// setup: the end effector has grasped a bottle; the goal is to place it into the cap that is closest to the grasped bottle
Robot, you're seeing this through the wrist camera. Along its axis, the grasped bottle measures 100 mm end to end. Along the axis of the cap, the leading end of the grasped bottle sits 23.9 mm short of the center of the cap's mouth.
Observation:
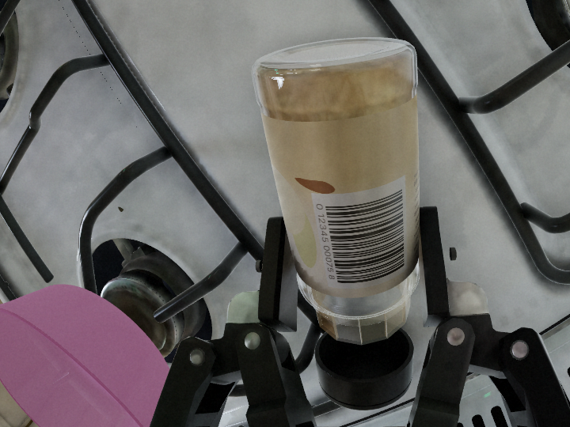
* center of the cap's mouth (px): [364, 347]
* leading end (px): [362, 307]
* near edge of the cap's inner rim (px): [365, 379]
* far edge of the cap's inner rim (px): [362, 320]
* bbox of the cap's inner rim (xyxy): [318, 320, 409, 379]
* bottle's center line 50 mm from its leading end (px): [350, 203]
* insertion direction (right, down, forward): [0.06, 0.96, 0.29]
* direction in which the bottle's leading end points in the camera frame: [0.11, 0.87, 0.49]
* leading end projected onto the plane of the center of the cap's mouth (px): [364, 350]
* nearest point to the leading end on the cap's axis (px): [362, 304]
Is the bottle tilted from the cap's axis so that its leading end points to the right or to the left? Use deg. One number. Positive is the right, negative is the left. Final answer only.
2
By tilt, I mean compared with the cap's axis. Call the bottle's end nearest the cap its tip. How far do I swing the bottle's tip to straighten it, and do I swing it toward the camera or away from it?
13°, toward the camera
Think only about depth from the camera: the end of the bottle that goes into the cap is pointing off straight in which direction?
Away from the camera
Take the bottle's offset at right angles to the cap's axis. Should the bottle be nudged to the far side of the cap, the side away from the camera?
Yes
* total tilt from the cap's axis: 13°
